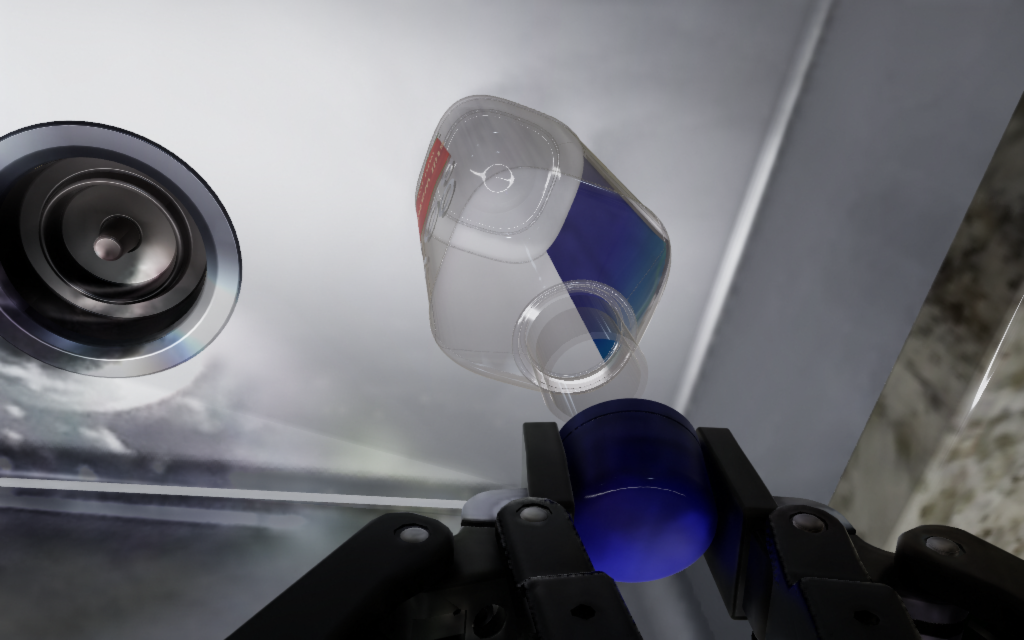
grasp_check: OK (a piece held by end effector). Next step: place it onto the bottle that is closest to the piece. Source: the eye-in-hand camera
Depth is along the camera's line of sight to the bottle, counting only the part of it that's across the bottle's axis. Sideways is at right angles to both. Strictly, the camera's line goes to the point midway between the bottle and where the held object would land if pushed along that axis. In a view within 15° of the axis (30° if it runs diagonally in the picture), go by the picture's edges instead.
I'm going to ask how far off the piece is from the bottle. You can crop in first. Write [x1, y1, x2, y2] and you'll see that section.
[480, 240, 820, 580]
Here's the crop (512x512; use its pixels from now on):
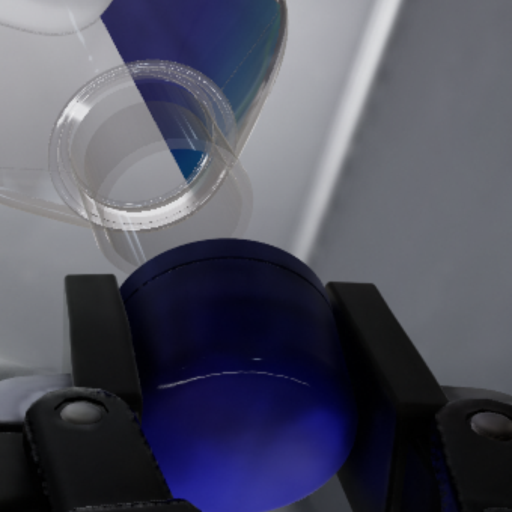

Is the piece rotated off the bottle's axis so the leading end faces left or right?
Right

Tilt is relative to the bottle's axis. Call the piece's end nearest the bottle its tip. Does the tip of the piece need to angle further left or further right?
Further left

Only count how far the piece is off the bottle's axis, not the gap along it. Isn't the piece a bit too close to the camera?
No

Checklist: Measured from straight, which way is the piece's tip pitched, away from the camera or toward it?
The tip is pitched 3° toward the camera.

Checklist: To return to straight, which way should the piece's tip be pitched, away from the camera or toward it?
The tip should be pitched 3° away from the camera.

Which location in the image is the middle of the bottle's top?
(173,212)

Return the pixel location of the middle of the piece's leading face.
(217,323)

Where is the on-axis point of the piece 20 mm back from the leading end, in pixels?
(236,434)

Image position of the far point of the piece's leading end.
(253,396)

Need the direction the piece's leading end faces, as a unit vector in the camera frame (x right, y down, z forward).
[0.00, -0.55, 0.83]

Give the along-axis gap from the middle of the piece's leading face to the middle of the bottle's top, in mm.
20.5 mm

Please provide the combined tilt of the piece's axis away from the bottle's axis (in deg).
12°
